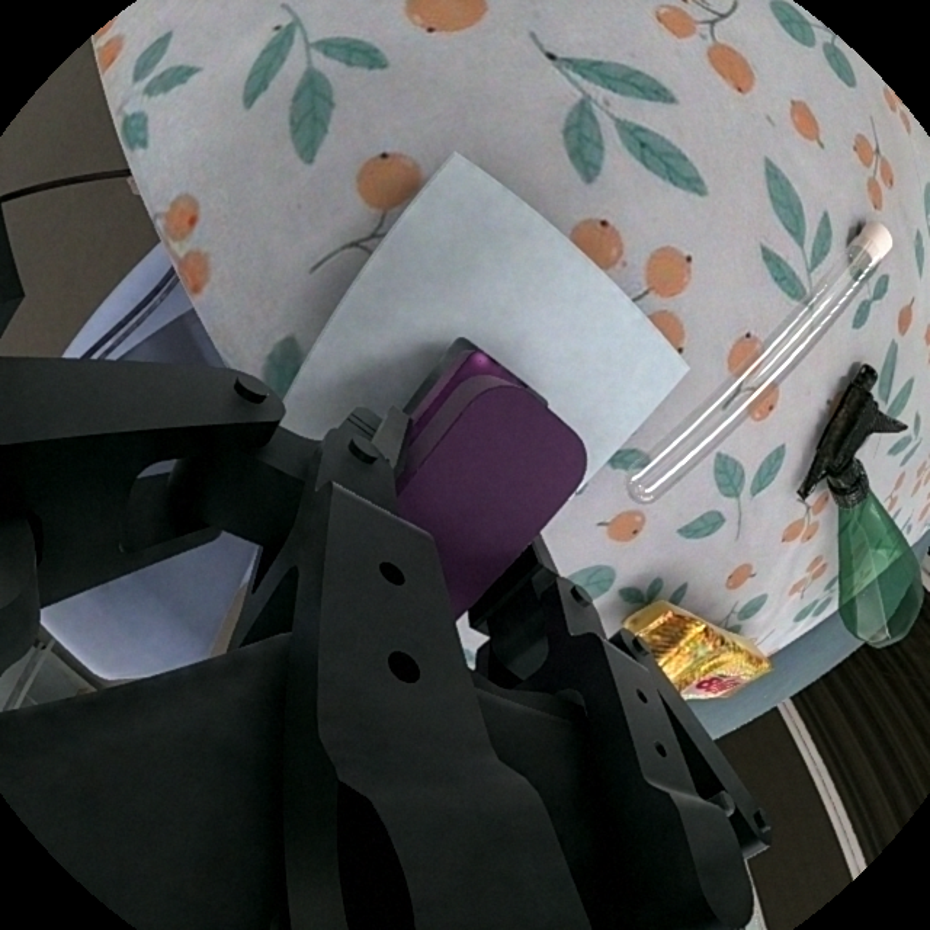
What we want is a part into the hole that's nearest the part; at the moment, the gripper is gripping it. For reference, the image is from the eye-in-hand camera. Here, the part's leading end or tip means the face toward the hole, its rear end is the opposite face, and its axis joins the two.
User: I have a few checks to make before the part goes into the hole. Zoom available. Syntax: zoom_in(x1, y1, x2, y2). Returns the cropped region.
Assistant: zoom_in(180, 240, 620, 680)
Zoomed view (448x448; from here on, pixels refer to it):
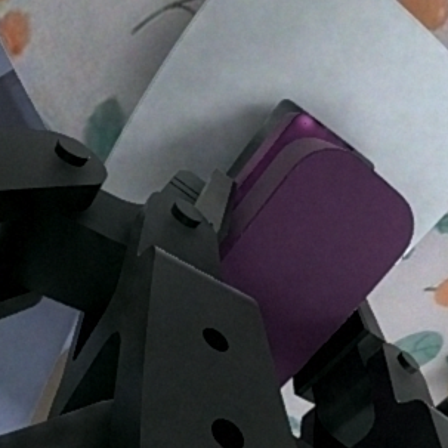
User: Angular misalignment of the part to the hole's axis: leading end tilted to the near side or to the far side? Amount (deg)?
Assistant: far side, 11°
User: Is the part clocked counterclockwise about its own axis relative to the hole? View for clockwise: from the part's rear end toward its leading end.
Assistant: no
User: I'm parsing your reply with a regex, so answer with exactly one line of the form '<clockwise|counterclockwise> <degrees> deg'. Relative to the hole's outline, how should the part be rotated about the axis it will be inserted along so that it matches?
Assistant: counterclockwise 2 deg
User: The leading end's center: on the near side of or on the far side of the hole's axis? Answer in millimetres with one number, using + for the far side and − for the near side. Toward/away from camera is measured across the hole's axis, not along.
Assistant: +0.5
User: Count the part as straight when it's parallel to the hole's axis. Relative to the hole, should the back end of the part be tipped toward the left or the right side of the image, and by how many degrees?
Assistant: Toward the left side, 4 degrees
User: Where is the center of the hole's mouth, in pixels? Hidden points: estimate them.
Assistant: (264, 216)
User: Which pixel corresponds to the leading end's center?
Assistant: (264, 233)
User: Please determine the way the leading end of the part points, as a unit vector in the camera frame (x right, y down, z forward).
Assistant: [-0.13, -0.31, 0.94]
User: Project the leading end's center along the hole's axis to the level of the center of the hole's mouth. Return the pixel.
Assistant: (264, 217)
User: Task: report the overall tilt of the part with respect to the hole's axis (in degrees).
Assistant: 12°
